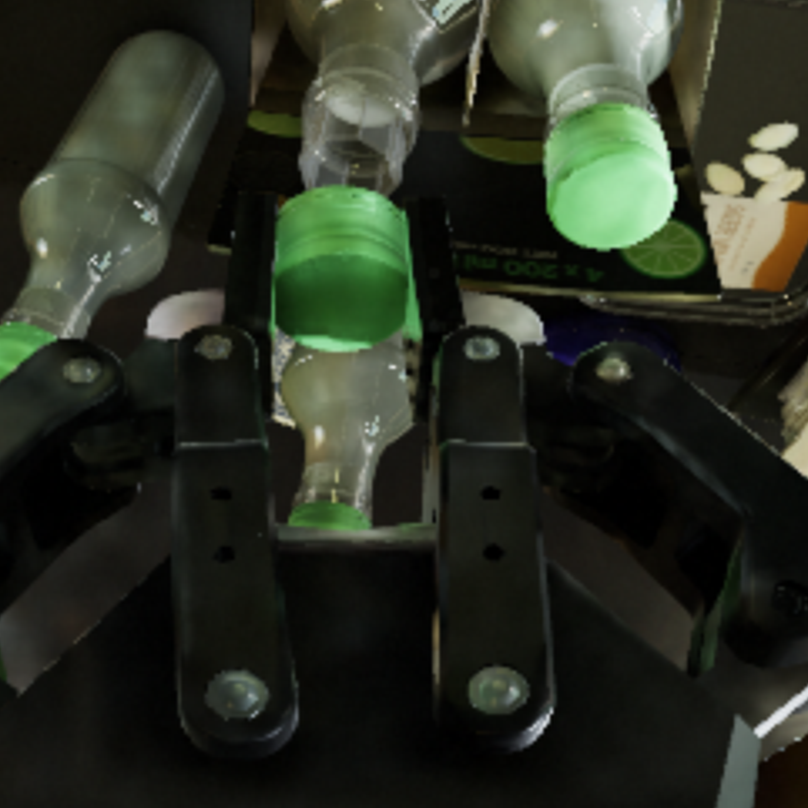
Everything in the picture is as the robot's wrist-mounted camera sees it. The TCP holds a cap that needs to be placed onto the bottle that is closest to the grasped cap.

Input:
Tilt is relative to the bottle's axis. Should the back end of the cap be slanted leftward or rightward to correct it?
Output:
It should be slanted leftward.

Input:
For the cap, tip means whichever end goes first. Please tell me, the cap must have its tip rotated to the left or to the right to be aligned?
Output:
To the right.
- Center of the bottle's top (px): (349, 173)
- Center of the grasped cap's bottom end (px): (338, 236)
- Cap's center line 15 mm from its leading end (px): (340, 295)
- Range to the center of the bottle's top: 19.9 cm
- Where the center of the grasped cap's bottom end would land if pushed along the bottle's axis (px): (351, 172)
